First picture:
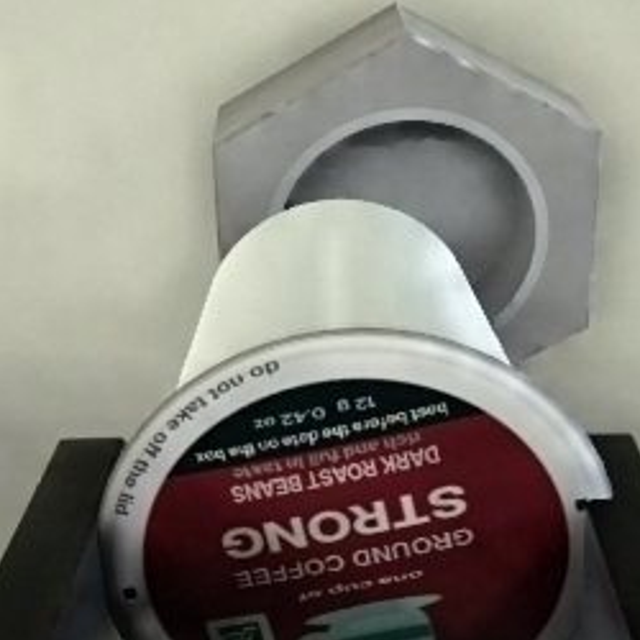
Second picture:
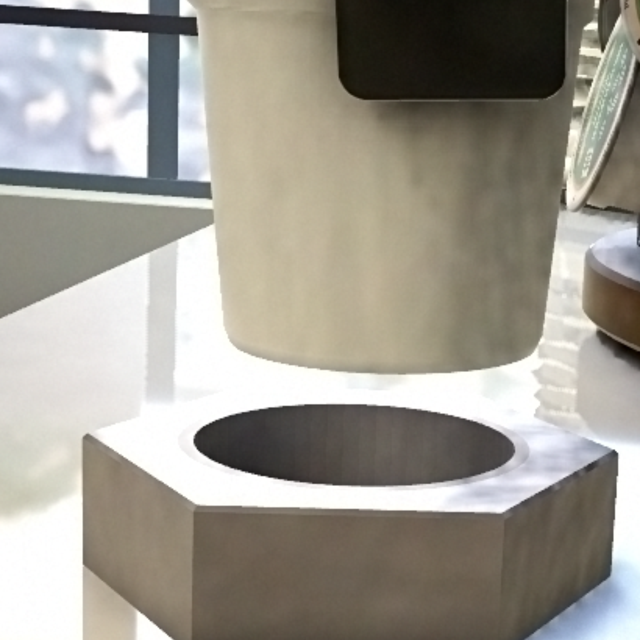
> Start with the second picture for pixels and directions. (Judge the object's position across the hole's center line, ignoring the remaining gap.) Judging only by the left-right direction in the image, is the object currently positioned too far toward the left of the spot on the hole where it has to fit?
No

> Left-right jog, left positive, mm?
3 mm

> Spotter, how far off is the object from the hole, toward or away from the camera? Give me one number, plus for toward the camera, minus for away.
+11 mm

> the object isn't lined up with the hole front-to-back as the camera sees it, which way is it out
forward, toward the camera

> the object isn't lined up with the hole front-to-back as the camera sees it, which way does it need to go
back, away from the camera
